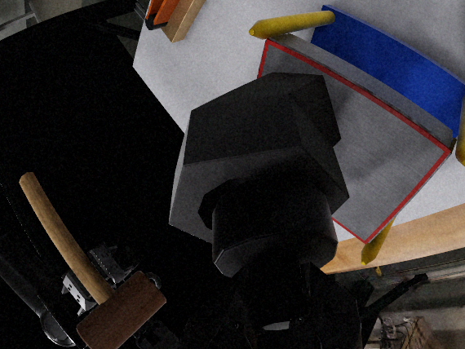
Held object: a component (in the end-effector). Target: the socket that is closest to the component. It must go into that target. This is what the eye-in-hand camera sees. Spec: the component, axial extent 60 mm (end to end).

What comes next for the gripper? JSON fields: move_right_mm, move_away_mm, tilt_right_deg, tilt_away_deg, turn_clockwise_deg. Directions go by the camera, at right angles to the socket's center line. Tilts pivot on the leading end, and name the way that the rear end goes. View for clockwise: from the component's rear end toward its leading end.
{"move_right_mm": -7.0, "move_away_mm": 4.2, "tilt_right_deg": -1, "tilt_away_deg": 0, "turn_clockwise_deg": 0}
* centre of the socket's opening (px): [257, 212]
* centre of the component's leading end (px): [270, 210]
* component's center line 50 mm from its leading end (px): [283, 304]
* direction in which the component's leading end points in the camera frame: [-0.12, -0.79, 0.60]
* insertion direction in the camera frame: [-0.11, -0.79, 0.60]
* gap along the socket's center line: 2.2 mm
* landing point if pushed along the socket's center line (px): [269, 206]
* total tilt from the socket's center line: 1°
